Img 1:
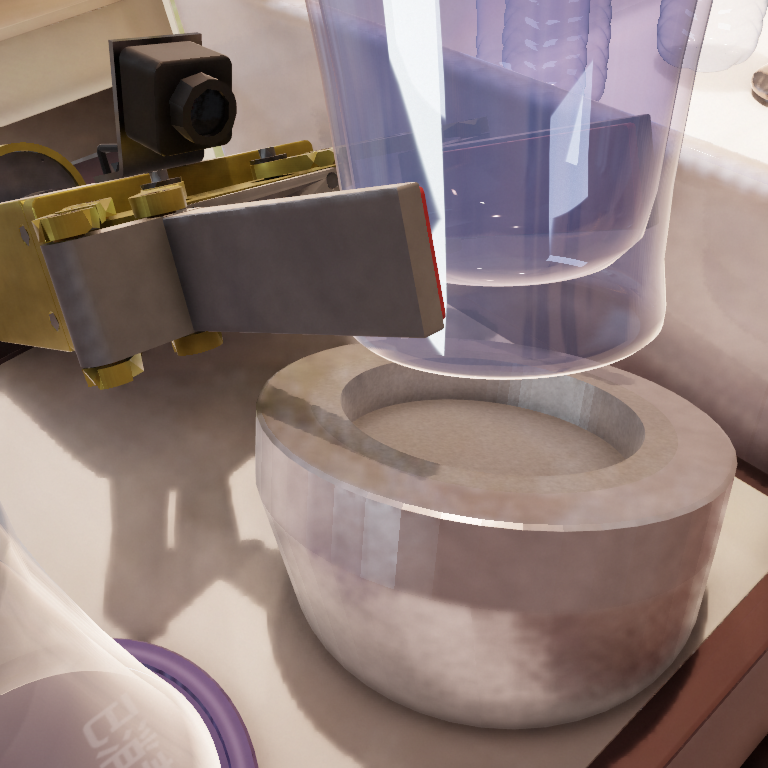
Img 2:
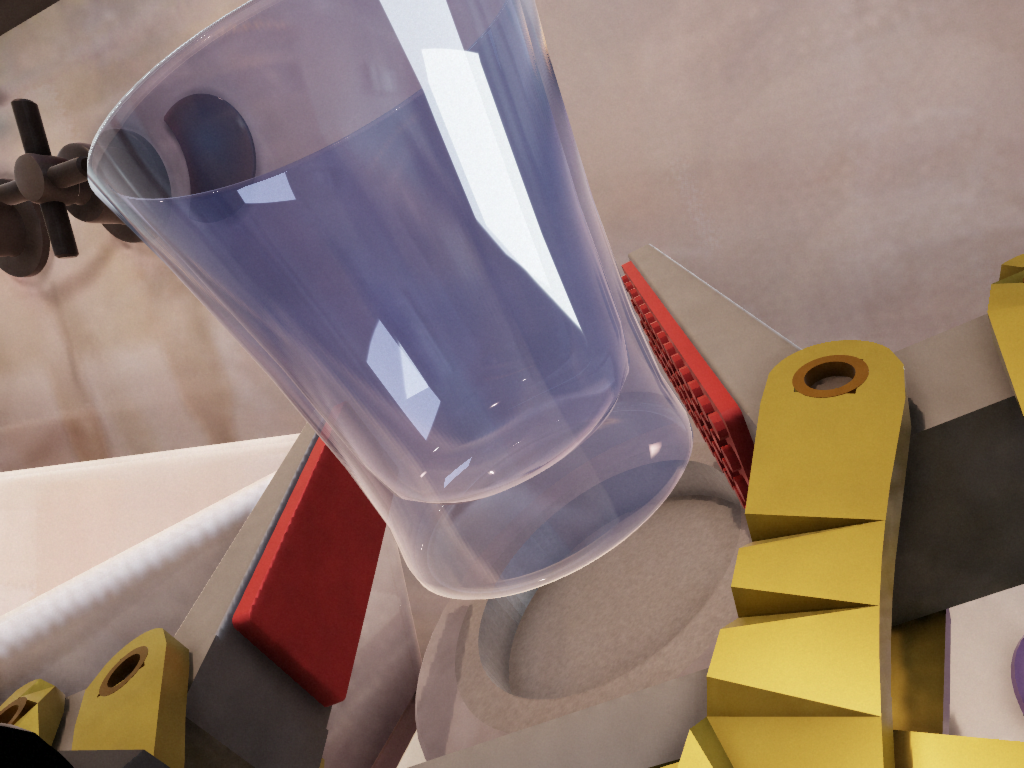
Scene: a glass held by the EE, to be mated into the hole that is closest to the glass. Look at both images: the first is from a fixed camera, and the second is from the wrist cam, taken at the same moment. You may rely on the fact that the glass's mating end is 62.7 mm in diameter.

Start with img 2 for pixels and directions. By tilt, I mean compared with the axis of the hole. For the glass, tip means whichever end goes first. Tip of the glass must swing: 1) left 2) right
2
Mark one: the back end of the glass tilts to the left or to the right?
right
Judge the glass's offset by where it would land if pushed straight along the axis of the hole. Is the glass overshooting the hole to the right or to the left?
right
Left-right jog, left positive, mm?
0.8 mm
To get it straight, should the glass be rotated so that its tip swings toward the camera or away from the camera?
Toward the camera
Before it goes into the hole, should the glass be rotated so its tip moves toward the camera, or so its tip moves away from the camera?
It should be rotated so its tip moves toward the camera.
